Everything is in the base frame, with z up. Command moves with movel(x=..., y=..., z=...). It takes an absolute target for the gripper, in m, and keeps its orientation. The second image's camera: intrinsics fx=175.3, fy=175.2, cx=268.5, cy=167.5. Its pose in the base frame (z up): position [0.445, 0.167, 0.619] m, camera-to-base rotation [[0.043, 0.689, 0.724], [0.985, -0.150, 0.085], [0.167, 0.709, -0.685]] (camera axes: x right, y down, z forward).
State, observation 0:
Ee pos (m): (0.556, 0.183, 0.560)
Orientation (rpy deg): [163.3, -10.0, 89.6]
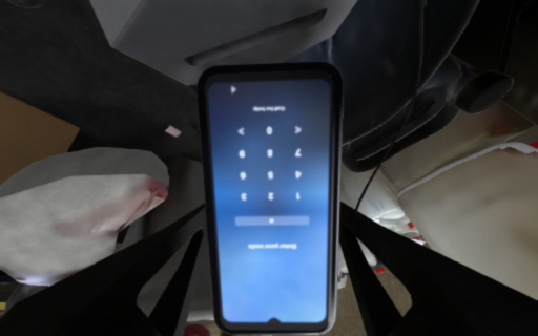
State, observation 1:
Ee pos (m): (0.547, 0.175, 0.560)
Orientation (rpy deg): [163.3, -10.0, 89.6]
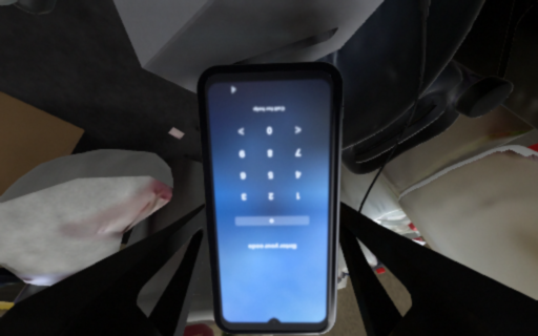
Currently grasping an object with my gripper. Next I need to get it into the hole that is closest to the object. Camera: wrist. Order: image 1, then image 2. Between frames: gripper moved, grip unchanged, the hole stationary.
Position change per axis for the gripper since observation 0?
(-0.009, -0.008, 0.000)
